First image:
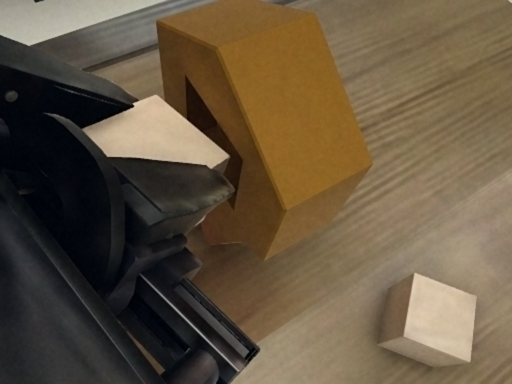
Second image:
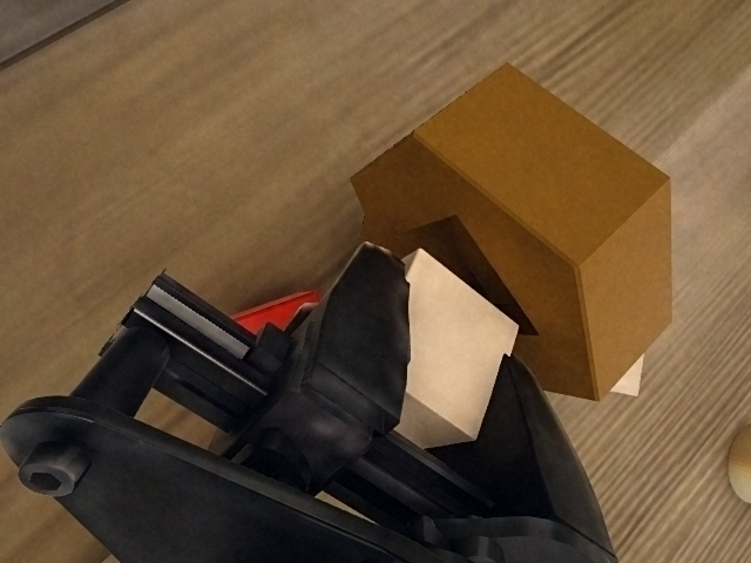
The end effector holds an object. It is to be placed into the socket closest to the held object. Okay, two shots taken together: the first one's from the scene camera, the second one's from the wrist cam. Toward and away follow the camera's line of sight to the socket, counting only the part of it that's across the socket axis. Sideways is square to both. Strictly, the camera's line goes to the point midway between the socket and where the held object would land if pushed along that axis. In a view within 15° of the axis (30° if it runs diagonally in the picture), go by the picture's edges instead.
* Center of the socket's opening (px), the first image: [211, 147]
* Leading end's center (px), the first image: [181, 160]
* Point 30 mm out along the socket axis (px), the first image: [116, 189]
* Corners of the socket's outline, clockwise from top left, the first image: [185, 74], [243, 160], [233, 210], [187, 138]
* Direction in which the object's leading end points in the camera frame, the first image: [0.58, -0.45, 0.69]
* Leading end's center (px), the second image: [431, 306]
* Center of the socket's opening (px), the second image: [461, 280]
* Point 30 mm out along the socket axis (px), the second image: [367, 365]
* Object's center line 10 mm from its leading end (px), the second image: [416, 342]
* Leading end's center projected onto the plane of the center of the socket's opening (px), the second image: [461, 280]
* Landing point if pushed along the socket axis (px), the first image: [211, 147]
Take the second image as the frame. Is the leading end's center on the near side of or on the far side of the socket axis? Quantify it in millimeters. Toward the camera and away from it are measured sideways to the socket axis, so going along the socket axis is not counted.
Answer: Far side, 0.1 mm
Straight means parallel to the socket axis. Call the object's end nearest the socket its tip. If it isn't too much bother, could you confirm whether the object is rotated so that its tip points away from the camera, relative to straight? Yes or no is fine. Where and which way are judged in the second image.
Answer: Yes
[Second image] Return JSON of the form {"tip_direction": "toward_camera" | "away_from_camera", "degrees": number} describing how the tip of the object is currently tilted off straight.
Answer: {"tip_direction": "away_from_camera", "degrees": 15}
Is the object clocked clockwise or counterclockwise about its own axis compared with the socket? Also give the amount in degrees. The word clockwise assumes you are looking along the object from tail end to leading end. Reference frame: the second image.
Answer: Counterclockwise, 3 deg
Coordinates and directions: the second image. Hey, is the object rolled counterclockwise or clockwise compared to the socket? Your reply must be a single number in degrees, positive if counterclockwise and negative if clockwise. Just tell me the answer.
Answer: 3
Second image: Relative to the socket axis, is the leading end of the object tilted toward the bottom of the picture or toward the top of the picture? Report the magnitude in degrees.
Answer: Up, 21 deg
